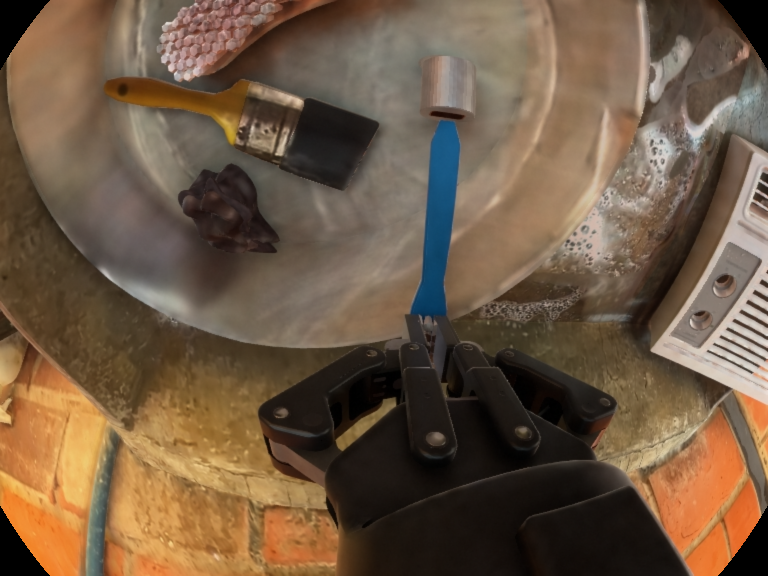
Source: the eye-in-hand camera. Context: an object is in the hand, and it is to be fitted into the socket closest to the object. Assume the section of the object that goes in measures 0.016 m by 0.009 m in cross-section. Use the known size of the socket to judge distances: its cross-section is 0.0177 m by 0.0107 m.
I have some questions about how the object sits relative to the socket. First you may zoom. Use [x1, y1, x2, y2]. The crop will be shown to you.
[400, 90, 530, 220]
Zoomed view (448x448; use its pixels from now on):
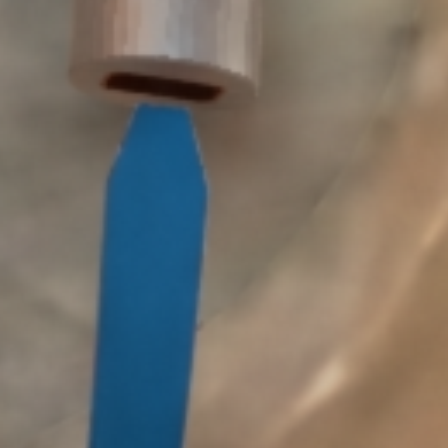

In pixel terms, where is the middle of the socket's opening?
(162, 87)

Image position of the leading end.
(161, 109)

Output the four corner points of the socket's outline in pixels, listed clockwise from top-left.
(113, 71), (225, 87), (208, 103), (101, 88)

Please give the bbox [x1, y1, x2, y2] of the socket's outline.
[101, 71, 225, 103]

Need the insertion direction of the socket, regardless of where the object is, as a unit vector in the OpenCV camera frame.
[0.07, -0.95, -0.30]

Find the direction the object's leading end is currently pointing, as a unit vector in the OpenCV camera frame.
[0.06, -0.95, -0.32]

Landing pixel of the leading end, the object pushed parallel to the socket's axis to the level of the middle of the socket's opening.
(163, 81)

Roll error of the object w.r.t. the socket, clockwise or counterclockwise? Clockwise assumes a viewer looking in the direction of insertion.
Counterclockwise

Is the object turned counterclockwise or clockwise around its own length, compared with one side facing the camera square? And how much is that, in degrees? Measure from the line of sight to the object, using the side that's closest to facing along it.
Clockwise, 3 deg

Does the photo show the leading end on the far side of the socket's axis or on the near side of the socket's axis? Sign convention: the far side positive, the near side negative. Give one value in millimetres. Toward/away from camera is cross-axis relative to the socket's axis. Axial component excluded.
-3

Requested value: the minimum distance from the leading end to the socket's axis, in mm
3 mm
